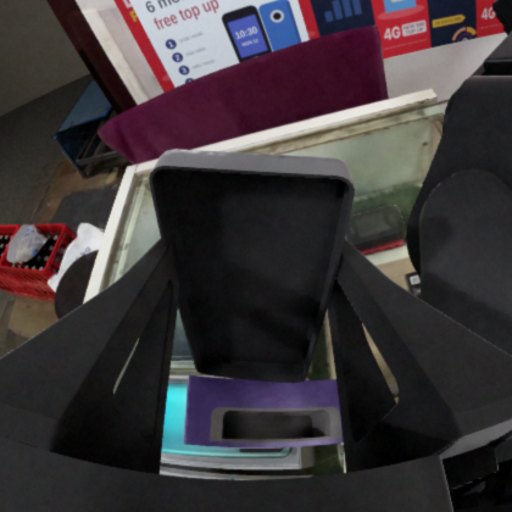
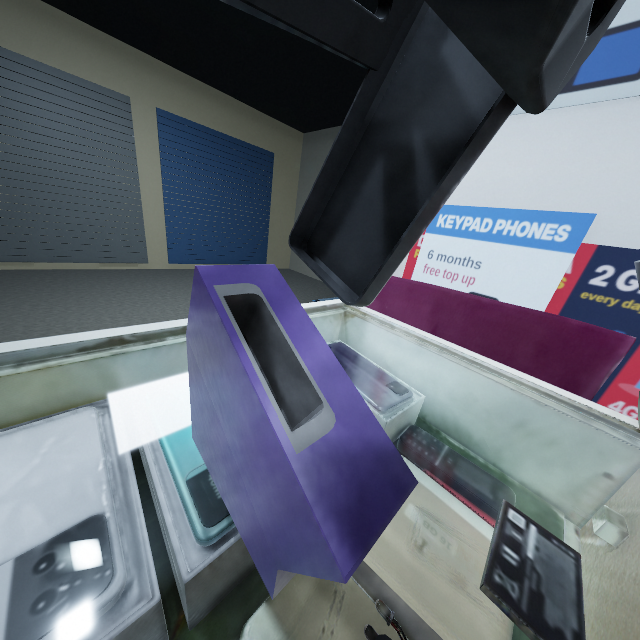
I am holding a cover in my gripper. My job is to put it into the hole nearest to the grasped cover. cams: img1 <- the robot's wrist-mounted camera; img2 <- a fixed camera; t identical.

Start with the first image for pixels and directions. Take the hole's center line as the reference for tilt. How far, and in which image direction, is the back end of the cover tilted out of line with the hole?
10° to the left
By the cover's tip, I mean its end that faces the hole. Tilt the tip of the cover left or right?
Left
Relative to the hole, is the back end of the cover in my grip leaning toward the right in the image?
No
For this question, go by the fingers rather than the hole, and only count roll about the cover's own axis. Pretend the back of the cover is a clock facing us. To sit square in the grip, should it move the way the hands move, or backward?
It should move backward, 6°.
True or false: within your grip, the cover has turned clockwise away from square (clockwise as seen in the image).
True
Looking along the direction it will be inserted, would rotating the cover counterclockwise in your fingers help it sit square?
Yes
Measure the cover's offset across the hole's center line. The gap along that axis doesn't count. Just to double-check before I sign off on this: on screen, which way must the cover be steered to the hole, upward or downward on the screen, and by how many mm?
Downward, 25 mm
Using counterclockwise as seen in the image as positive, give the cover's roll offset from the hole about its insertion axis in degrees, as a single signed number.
-7
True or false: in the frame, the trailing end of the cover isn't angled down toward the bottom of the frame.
True
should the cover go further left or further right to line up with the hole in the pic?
further right
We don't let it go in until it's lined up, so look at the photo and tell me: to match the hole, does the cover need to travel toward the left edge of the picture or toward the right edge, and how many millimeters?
Toward the right edge, 16 mm
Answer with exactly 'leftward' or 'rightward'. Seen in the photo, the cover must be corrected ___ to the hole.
rightward
